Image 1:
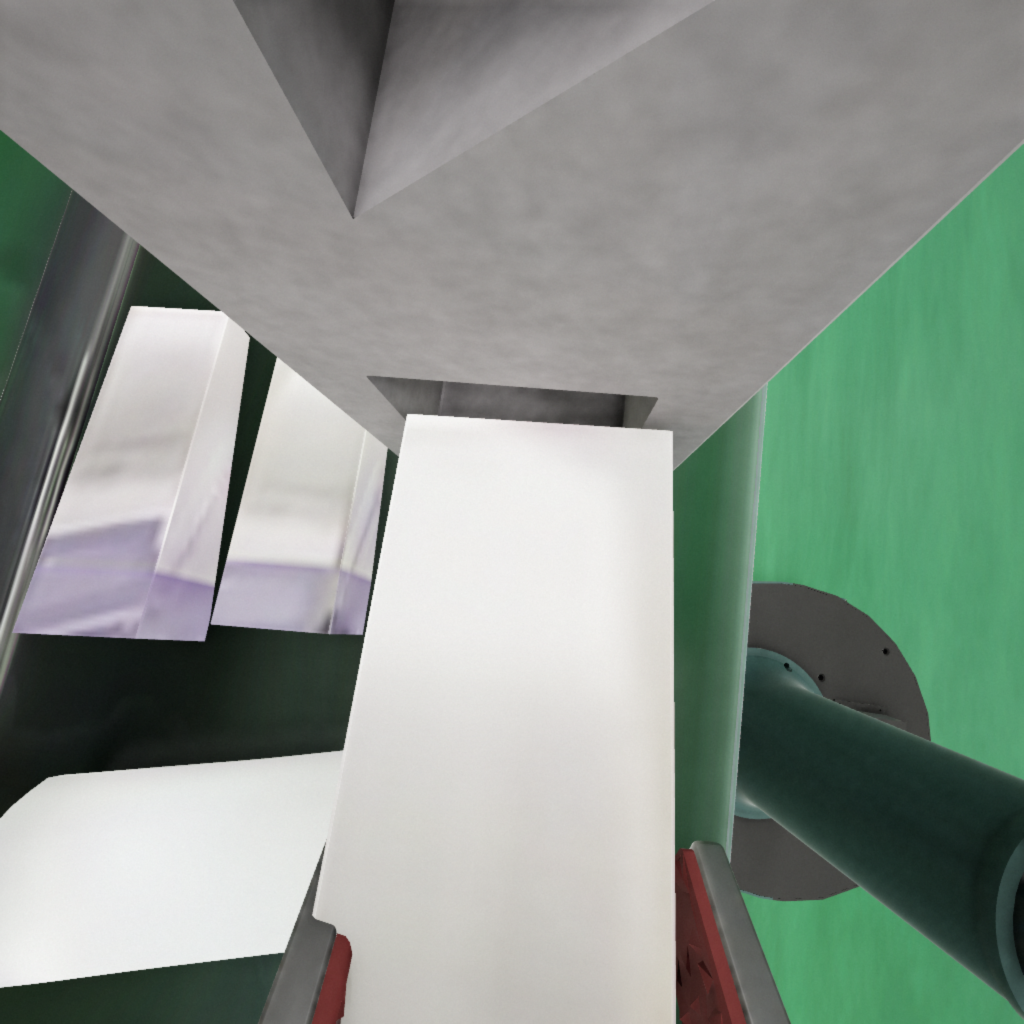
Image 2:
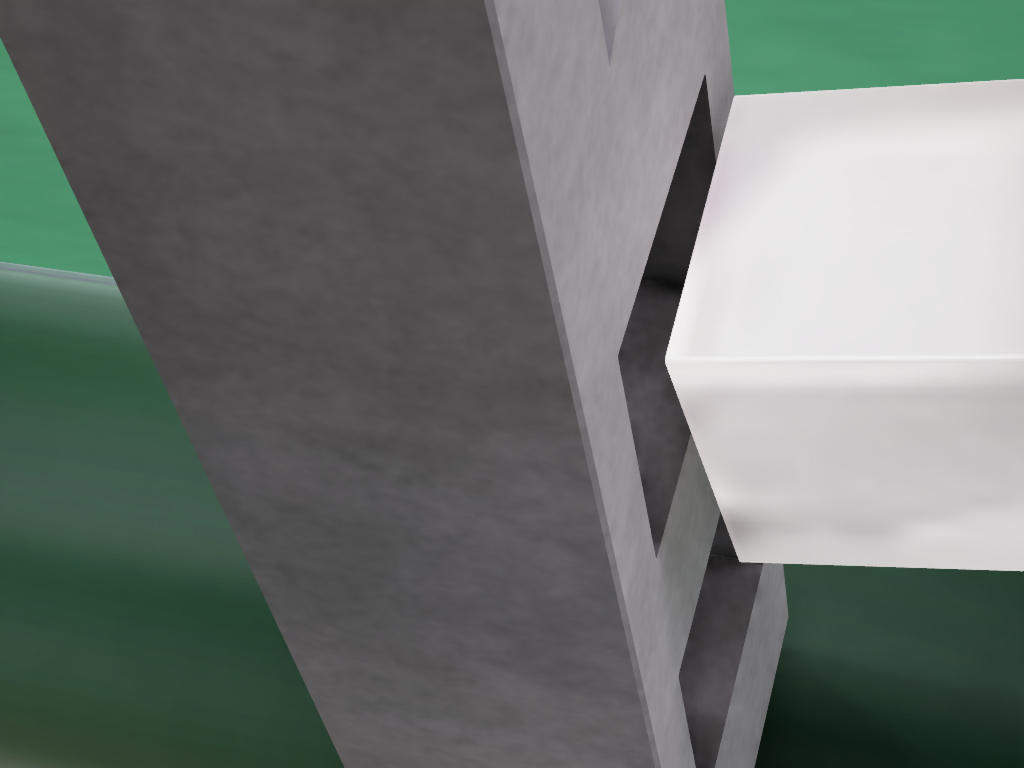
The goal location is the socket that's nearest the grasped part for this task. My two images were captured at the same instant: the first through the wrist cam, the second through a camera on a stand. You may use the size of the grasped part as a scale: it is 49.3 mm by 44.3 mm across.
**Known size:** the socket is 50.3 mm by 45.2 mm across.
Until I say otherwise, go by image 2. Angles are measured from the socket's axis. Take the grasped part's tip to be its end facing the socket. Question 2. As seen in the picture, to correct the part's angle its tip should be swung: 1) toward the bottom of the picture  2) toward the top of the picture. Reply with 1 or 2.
2
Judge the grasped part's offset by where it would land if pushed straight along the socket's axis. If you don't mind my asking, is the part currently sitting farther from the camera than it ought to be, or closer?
farther
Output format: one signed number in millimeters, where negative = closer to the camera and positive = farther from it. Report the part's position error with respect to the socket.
8
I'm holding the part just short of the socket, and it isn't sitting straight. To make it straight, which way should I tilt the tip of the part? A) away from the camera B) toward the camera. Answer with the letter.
B
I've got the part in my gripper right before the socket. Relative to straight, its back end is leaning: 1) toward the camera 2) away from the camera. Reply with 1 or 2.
1
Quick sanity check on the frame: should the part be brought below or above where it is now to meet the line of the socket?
Above
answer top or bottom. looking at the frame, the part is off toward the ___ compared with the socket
bottom
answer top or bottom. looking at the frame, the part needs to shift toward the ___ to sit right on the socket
top
